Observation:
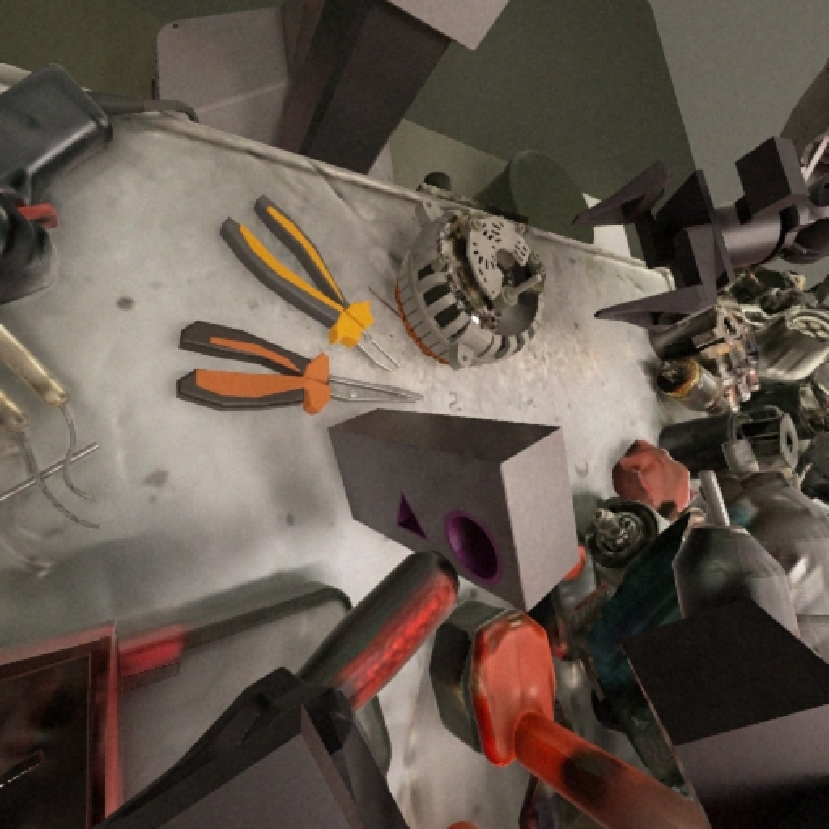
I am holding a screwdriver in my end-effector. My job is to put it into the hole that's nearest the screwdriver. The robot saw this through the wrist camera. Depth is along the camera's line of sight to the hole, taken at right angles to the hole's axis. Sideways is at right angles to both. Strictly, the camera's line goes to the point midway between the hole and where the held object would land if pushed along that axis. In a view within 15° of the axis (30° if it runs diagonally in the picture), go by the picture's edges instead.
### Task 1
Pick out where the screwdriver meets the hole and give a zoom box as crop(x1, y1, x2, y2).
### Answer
crop(270, 420, 590, 740)
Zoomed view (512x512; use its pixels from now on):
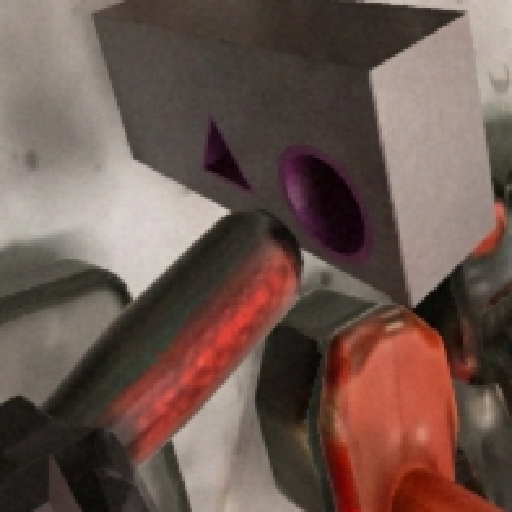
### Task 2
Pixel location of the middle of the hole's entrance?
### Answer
(323, 204)
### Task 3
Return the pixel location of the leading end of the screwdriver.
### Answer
(275, 238)
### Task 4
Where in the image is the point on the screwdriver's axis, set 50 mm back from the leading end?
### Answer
(149, 380)
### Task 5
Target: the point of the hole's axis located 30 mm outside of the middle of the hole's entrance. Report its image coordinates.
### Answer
(250, 257)
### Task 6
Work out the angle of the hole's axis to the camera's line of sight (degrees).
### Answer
57.6°
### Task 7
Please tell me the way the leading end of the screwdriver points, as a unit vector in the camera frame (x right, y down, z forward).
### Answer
[0.64, -0.43, 0.64]
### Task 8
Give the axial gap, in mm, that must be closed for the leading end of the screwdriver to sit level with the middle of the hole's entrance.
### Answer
22 mm
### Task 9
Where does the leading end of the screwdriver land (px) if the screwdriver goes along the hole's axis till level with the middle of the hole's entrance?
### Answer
(327, 200)
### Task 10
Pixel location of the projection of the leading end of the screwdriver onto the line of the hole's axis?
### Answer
(272, 242)
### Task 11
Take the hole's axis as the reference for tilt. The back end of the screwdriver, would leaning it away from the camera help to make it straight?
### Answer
Yes
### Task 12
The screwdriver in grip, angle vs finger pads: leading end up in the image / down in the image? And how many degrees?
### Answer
up, 3.9°
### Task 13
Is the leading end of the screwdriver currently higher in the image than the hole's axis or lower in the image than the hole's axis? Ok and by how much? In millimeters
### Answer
0 mm
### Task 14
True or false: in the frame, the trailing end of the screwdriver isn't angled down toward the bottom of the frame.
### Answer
False
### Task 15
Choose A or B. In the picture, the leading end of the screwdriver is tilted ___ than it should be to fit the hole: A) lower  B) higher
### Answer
B
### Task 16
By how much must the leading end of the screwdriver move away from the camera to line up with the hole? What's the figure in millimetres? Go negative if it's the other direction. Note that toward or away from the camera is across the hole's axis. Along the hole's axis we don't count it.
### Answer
3
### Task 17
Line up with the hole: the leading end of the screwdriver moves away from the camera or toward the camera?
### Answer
away
